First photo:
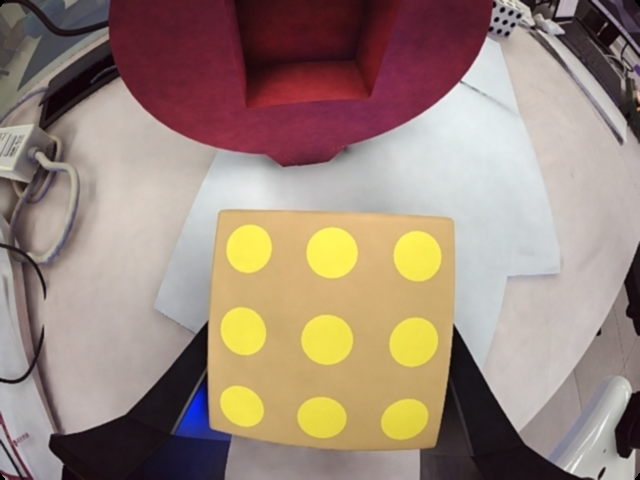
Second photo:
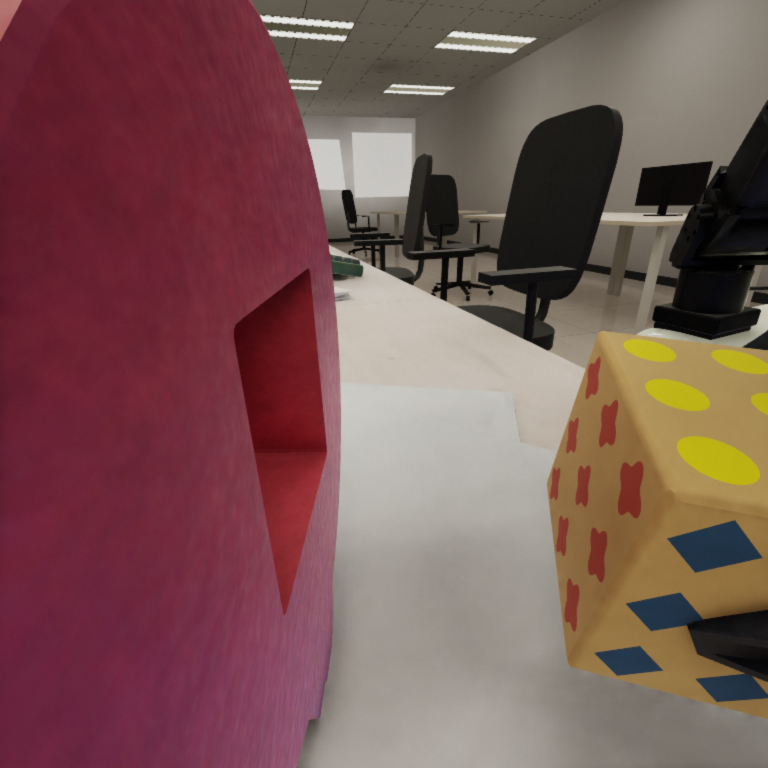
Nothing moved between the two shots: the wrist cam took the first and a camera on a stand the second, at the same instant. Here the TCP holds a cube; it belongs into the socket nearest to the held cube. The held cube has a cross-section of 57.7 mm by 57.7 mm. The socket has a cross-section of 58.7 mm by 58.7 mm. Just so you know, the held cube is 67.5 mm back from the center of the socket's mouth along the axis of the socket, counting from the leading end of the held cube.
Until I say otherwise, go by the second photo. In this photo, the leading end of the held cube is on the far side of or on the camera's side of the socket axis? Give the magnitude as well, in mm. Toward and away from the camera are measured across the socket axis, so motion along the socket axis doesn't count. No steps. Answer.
far side, 9.3 mm
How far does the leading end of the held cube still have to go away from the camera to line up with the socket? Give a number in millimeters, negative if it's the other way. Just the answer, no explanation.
-9.3
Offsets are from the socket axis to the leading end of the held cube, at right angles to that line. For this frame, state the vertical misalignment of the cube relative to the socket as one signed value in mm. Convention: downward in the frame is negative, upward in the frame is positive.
-17.3 mm
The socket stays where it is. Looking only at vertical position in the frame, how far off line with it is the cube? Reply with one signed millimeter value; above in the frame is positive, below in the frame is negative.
-17.3 mm
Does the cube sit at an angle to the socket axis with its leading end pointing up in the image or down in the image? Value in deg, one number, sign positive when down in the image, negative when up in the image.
-11
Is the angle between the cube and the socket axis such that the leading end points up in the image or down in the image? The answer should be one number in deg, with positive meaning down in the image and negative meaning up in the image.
-11
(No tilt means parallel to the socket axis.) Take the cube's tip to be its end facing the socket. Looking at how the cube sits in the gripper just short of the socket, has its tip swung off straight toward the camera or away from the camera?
Its tip has swung 8° away from the camera.
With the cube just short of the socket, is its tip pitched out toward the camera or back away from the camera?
Back away from the camera
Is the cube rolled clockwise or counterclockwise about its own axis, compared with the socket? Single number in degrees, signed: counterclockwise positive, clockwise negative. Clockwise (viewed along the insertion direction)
9
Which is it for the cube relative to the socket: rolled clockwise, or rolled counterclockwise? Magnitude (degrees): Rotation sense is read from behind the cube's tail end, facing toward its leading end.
counterclockwise, 9°
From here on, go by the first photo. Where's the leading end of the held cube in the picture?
[337, 234]
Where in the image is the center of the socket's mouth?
[313, 51]
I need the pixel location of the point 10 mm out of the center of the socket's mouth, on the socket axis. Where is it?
[317, 66]
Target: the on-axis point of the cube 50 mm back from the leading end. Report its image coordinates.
[328, 385]
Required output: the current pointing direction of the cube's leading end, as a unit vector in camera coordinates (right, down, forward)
[0.06, -0.98, 0.17]
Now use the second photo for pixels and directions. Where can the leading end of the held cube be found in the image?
[582, 485]
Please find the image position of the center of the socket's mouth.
[298, 415]
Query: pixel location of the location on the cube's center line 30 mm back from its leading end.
[721, 511]
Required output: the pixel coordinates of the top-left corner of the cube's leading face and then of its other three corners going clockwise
[597, 328], [669, 491], [565, 668], [545, 482]
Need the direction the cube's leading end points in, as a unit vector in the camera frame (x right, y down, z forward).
[-0.97, -0.15, 0.19]
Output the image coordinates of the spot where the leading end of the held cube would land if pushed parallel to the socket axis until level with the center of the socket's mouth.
[306, 488]
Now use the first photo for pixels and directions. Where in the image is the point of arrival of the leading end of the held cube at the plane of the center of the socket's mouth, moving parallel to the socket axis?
[307, 86]
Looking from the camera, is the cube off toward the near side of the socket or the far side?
Far side
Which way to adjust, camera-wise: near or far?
Near.
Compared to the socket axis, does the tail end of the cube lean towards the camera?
no
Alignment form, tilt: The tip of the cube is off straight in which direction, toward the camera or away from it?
The tip is off straight by 2° toward the camera.
